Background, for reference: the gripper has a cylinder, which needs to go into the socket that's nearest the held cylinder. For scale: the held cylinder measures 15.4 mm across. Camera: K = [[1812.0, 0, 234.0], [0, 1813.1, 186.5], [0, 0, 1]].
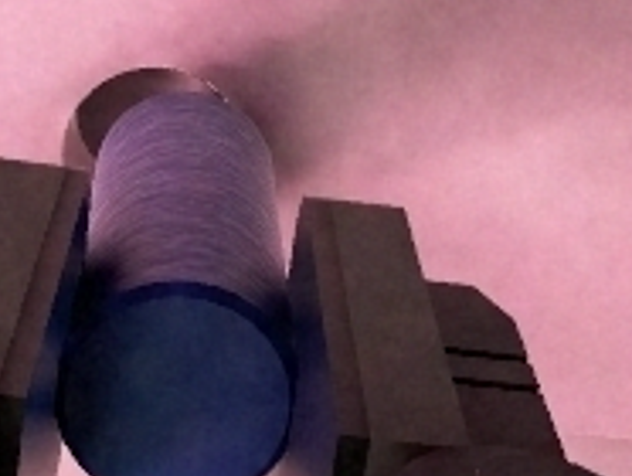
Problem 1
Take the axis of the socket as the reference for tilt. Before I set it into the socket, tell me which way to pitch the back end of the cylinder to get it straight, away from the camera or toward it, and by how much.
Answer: Away from the camera by 2.1°

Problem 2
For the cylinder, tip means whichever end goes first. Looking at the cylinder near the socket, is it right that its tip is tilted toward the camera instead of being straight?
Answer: No

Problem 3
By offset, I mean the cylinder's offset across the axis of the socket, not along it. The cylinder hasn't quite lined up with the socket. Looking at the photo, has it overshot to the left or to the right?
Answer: It has overshot to the right.
